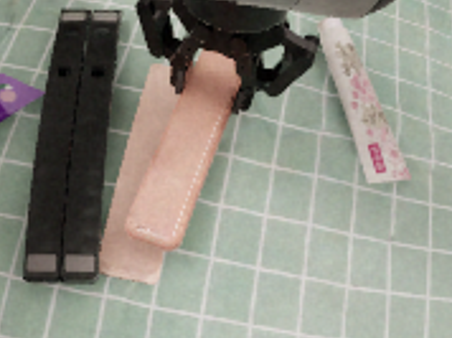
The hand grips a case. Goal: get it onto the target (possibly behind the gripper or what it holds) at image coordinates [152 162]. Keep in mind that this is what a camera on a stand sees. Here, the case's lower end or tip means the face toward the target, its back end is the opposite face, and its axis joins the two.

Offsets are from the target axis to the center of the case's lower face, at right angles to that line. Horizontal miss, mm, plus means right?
29.7 mm
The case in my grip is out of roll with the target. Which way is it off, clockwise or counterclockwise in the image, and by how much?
Clockwise, by 9°.
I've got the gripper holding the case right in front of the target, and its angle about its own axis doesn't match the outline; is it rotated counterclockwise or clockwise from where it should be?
It's rotated 9° clockwise from where it should be.
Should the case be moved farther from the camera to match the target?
No
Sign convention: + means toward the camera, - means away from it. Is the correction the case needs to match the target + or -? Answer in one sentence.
The correction is +.
